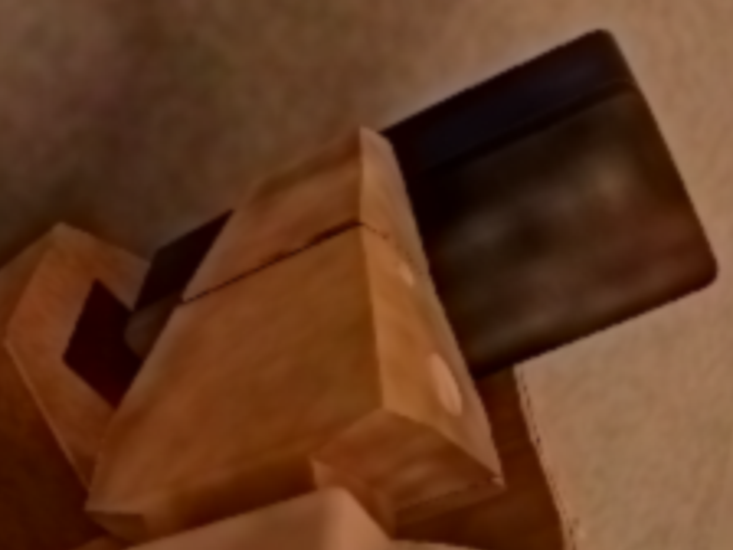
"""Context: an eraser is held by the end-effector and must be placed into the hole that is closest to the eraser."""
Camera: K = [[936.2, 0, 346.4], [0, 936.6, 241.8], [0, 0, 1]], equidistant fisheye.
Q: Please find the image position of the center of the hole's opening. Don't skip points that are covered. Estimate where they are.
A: (153, 385)
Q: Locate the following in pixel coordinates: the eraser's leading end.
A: (194, 362)
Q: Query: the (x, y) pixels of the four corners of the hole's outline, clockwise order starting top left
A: (95, 276), (229, 404), (213, 493), (60, 360)
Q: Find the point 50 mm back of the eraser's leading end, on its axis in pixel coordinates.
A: (371, 285)
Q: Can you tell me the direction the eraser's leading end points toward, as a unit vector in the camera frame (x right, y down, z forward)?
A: [-0.85, 0.40, 0.34]
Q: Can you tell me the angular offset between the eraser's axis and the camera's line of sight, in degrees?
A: 58.7°
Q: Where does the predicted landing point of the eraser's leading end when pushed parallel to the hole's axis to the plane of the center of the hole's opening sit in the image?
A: (161, 383)
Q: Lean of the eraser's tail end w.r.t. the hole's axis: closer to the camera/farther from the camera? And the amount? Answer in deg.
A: farther, 0.2°
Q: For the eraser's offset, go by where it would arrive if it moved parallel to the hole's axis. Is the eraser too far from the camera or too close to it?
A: Too far from the camera, by 3.5 mm.
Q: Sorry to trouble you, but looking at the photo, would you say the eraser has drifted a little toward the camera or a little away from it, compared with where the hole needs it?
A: away
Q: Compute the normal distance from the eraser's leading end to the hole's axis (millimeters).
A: 3.6 mm
